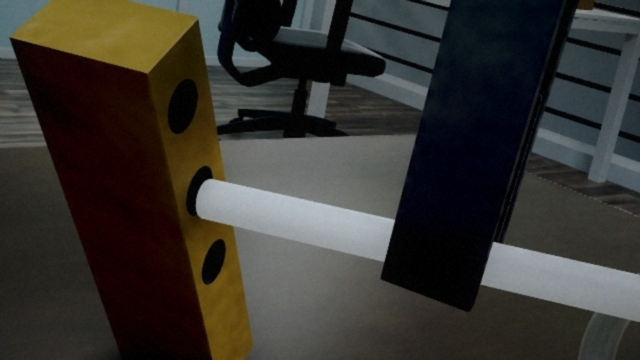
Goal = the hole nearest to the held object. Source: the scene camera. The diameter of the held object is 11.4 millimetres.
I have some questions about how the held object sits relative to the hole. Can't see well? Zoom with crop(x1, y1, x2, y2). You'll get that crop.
crop(150, 130, 340, 320)
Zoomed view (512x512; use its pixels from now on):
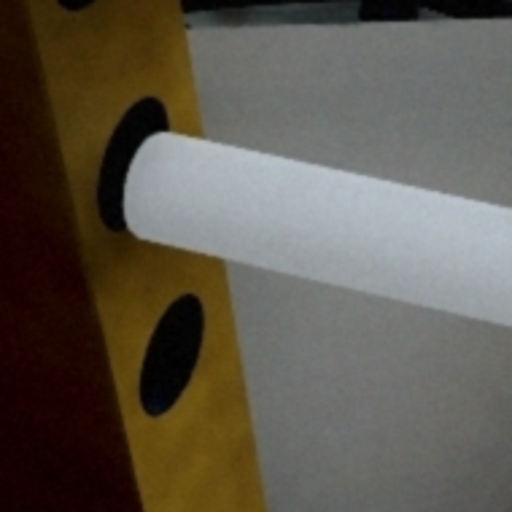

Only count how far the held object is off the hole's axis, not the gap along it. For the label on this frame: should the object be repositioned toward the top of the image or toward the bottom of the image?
Top

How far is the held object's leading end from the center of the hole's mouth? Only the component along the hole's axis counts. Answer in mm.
1.9 mm

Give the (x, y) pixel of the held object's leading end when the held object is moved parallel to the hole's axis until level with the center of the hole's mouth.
(131, 178)

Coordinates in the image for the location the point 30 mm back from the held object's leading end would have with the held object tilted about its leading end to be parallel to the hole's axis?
(407, 263)

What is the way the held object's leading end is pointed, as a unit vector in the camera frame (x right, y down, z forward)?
[-0.92, -0.20, 0.34]

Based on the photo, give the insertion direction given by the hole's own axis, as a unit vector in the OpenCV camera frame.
[-0.91, -0.26, 0.32]

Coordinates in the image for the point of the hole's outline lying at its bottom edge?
(115, 224)

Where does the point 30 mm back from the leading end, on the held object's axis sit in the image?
(410, 244)

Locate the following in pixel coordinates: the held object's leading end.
(147, 183)

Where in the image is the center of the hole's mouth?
(134, 164)

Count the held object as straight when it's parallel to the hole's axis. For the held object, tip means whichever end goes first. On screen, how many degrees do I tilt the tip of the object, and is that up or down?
4°, up

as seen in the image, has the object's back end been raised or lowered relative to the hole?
it's been raised.

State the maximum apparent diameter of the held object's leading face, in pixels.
109 px

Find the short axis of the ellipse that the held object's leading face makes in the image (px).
49 px
